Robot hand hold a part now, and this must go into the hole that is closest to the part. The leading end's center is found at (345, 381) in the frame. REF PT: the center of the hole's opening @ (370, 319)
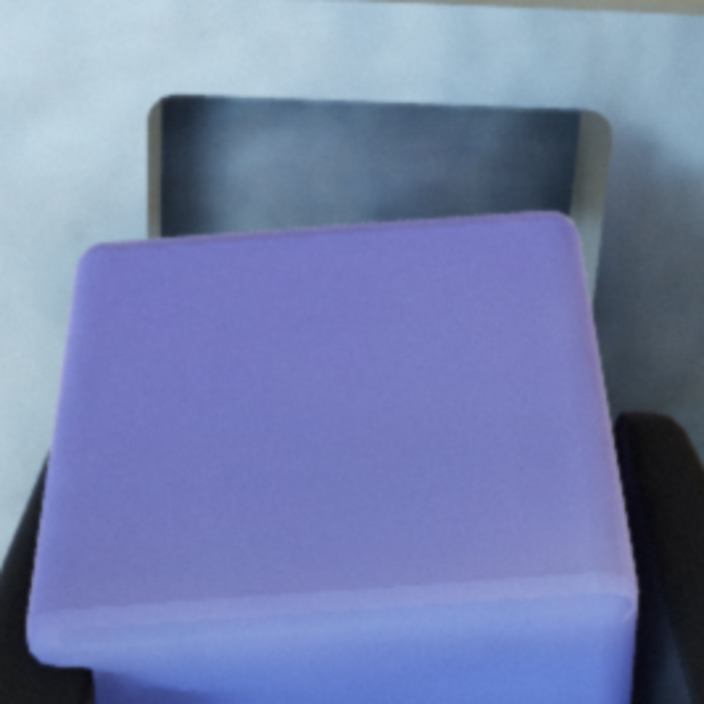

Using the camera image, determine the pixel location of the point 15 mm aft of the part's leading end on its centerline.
(350, 591)

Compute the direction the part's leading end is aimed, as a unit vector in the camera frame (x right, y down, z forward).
[-0.04, -0.68, 0.73]

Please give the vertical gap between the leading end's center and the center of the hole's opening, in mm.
8.7

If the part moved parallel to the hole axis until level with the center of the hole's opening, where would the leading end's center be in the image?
(343, 313)

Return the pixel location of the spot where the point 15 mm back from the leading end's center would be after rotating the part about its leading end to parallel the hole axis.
(351, 527)

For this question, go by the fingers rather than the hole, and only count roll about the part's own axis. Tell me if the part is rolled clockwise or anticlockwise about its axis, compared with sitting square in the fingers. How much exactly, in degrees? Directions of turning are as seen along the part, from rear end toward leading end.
8° anticlockwise

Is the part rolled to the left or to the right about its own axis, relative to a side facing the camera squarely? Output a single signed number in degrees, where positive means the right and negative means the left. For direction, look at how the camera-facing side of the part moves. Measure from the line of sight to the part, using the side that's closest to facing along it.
-4

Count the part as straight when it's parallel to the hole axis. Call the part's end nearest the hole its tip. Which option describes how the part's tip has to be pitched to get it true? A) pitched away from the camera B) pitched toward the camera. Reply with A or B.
A

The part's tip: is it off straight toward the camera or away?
Toward, by 20°.

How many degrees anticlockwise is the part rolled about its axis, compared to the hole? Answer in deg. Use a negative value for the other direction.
8

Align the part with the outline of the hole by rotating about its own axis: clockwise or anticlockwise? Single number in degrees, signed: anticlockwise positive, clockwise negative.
-8

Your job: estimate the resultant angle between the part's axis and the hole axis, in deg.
20
